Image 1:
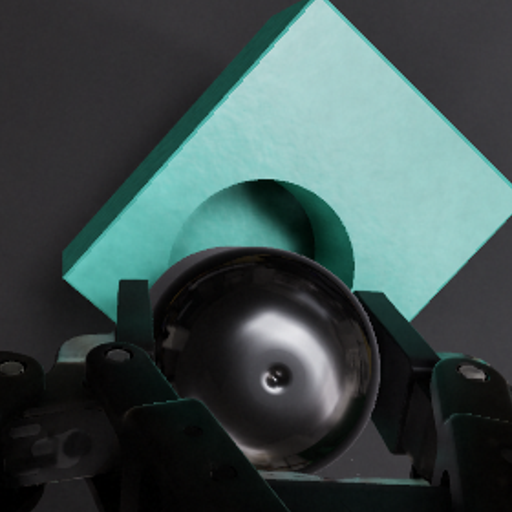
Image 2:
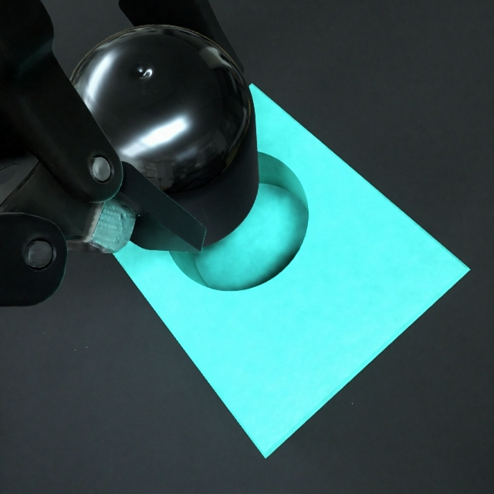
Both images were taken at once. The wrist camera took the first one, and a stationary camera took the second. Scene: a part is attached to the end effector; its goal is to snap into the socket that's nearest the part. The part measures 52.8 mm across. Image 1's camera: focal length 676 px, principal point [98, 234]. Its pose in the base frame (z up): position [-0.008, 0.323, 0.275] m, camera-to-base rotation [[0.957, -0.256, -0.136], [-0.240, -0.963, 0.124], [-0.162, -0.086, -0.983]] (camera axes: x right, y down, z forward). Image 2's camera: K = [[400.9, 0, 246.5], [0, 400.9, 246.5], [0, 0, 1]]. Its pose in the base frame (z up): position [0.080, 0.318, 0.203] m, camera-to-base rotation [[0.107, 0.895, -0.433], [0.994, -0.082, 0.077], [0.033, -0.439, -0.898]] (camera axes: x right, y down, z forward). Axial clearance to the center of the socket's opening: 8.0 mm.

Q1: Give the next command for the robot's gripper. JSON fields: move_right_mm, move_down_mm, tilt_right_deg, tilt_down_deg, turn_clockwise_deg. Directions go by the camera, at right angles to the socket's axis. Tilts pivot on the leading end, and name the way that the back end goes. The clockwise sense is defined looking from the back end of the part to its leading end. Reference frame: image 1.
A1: {"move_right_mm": 10.2, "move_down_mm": -17.3, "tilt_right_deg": 4, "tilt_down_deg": 10, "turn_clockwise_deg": 0}
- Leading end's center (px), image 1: [230, 342]
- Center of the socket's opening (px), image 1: [261, 273]
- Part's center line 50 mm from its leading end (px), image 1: [273, 376]
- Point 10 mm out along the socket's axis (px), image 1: [272, 281]
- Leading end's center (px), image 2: [185, 180]
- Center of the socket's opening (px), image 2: [233, 217]
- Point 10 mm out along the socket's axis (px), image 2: [225, 207]
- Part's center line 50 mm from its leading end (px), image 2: [144, 80]
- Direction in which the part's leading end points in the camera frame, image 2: [0.05, 0.32, 0.95]
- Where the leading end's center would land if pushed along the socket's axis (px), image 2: [193, 189]
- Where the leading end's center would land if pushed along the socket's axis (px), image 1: [224, 333]

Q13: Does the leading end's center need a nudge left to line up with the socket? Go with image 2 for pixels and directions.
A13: No

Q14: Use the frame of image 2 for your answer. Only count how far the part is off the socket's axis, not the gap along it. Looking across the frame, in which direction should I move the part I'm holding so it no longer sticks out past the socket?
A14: To the right.
